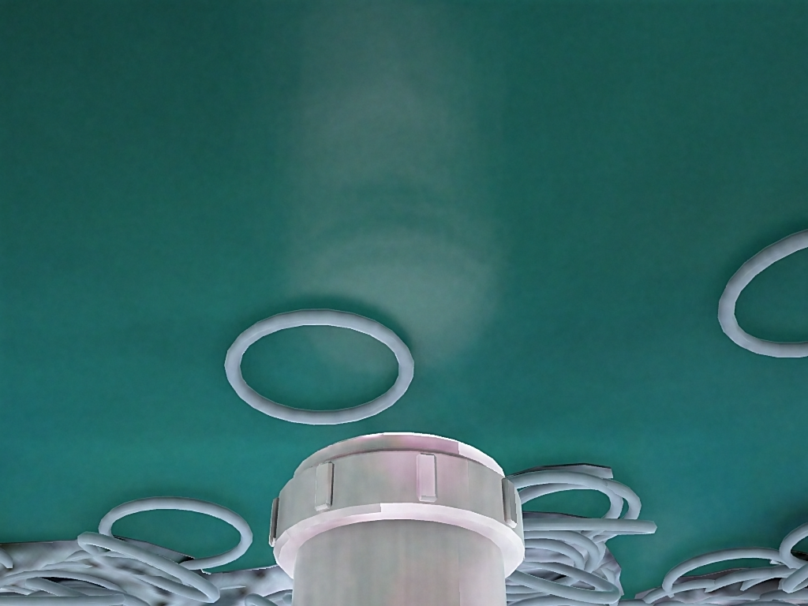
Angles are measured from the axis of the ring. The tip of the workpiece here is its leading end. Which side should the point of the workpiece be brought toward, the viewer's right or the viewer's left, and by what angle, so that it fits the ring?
The viewer's left, 2°
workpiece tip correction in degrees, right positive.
-2
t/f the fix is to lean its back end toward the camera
true
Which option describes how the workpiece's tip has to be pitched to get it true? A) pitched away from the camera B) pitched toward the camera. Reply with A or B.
A
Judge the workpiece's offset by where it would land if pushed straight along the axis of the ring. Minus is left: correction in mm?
-10 mm
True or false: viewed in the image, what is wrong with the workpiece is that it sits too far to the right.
True
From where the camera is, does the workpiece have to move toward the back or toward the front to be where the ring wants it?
front
